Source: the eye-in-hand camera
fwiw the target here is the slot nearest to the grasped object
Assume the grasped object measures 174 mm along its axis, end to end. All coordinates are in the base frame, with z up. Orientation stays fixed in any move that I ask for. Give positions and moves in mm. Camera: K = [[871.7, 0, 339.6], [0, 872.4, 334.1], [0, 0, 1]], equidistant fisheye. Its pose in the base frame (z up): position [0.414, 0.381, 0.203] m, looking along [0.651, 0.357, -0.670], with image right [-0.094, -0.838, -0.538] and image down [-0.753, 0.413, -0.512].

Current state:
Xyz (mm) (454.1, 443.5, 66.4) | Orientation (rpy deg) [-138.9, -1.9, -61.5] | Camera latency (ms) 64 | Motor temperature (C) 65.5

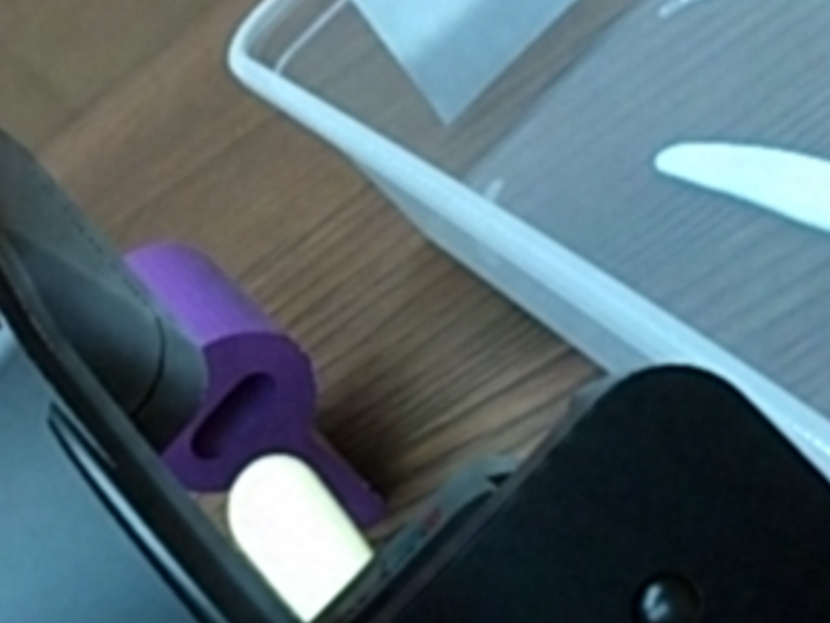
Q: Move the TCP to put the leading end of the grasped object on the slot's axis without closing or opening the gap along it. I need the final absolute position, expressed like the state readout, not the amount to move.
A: (457.0, 438.5, 67.3)
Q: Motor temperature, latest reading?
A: 65.5 C
